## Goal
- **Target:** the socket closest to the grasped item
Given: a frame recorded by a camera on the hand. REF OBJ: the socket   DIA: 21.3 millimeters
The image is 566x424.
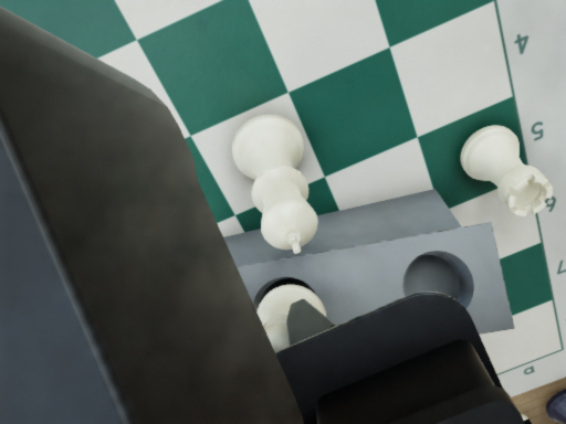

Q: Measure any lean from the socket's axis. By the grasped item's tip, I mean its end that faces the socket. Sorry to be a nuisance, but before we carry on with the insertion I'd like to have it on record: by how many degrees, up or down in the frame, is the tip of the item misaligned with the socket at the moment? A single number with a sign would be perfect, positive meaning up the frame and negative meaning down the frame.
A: +12°
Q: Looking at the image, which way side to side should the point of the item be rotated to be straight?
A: Left
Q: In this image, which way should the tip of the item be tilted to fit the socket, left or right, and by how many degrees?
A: Left, 3 degrees
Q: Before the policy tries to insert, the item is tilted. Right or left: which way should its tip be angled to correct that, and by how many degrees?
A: Left, 3 degrees
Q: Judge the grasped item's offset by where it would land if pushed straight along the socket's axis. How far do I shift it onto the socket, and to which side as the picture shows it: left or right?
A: 2 mm to the left
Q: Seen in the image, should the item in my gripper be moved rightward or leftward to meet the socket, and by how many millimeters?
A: Leftward, 2 mm
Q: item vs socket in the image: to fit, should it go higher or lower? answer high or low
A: high
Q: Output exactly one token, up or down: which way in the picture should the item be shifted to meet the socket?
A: up
